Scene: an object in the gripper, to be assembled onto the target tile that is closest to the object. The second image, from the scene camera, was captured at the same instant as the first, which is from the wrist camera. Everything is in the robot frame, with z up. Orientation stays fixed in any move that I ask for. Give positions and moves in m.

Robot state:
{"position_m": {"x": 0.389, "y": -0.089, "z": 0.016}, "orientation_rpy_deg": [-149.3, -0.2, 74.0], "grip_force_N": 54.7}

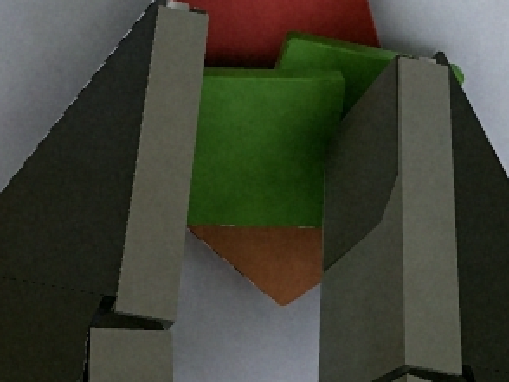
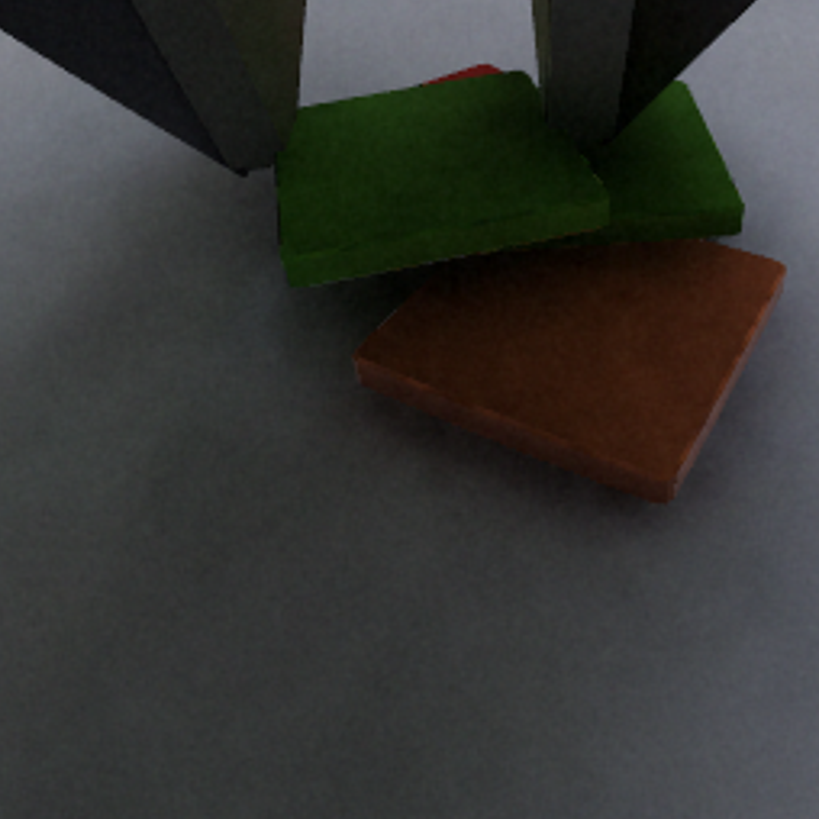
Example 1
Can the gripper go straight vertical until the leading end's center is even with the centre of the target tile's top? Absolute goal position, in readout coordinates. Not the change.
{"x": 0.389, "y": -0.089, "z": 0.016}
